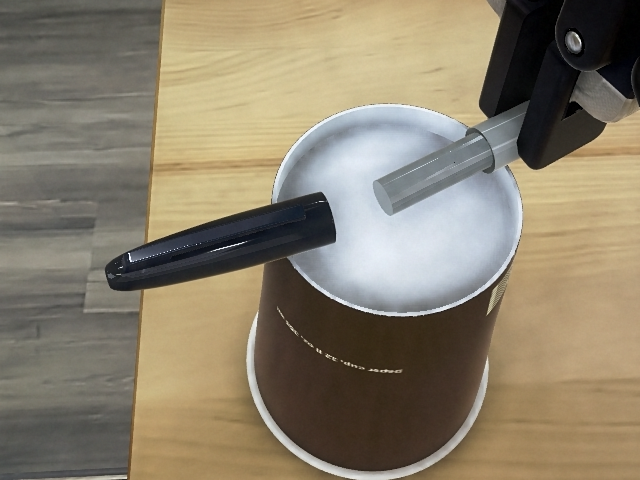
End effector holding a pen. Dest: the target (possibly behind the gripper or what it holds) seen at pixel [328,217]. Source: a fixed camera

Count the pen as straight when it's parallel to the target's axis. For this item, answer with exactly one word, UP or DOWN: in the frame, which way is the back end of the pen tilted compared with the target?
UP
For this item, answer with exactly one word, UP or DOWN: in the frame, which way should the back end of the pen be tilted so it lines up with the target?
DOWN
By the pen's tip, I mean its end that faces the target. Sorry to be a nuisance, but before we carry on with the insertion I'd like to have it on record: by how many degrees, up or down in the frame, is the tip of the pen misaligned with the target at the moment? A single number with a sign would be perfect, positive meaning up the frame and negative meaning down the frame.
-10.3°
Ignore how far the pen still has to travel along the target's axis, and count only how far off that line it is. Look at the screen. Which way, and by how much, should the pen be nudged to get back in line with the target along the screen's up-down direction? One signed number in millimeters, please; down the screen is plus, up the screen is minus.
+0.8 mm
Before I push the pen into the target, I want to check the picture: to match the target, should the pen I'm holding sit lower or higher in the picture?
lower
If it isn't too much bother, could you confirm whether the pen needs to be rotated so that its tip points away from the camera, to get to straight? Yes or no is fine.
Yes
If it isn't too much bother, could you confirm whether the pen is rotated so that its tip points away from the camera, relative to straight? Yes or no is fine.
No
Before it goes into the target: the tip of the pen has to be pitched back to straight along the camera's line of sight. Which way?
Away from the lens
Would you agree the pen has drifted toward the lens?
Yes
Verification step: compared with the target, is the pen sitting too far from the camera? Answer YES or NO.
NO
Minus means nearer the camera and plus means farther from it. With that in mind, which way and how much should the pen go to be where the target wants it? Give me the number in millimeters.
+2.7 mm
